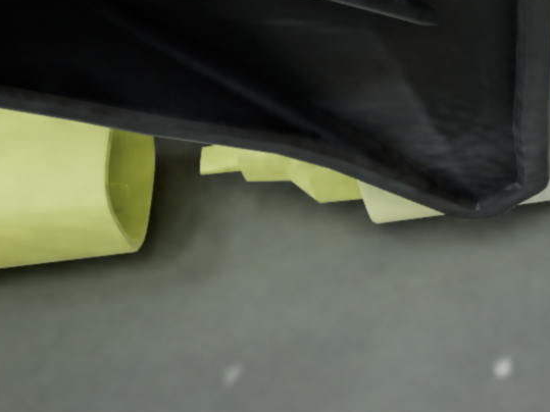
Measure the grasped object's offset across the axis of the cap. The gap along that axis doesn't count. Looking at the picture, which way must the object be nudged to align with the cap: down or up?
Up
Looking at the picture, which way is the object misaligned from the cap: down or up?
Down
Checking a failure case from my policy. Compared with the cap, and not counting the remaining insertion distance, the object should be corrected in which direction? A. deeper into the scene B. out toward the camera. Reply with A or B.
B
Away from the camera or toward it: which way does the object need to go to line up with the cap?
toward
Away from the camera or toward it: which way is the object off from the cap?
away
